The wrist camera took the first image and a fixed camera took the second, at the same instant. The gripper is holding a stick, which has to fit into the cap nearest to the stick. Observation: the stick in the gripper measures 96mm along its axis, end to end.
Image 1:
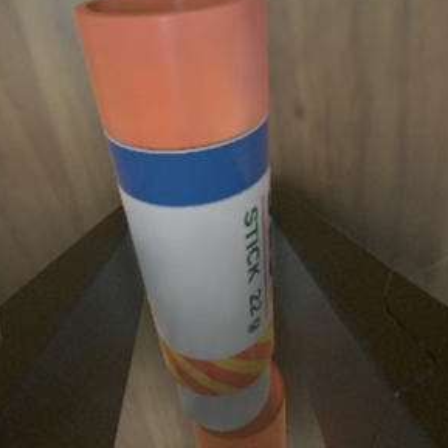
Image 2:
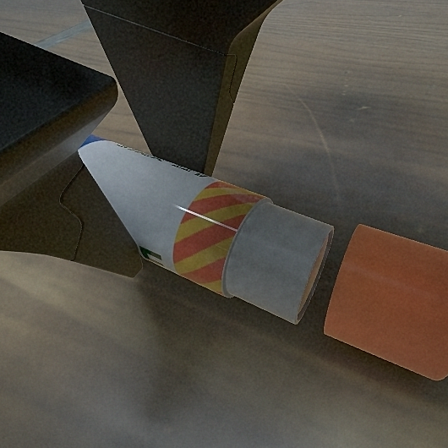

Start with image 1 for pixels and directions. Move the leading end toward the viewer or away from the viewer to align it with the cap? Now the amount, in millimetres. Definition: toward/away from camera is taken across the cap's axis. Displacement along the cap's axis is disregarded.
Away, 1.8 mm
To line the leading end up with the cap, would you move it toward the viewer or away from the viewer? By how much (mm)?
Away, 1.8 mm
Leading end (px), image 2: (316, 274)
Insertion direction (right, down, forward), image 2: [0.90, 0.27, -0.33]
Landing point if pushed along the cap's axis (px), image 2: (340, 283)
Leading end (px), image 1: (224, 381)
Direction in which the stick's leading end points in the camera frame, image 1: [0.07, 0.85, 0.53]
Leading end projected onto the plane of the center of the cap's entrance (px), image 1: (226, 395)
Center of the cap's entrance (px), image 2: (343, 277)
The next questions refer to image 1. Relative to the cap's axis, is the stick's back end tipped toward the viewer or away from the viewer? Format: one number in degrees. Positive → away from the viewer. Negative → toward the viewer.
-4.7
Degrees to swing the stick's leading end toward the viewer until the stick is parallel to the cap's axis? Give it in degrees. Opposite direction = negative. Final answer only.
4.7
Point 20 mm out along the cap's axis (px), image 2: (269, 250)
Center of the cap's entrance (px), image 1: (235, 387)
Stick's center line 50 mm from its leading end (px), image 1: (204, 241)
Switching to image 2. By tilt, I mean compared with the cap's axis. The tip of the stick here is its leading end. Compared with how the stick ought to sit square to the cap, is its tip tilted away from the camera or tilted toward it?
Away from the camera
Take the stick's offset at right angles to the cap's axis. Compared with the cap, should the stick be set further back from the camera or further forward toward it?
Further back
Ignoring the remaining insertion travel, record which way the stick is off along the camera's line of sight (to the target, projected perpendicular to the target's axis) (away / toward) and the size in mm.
Toward, 3.0 mm
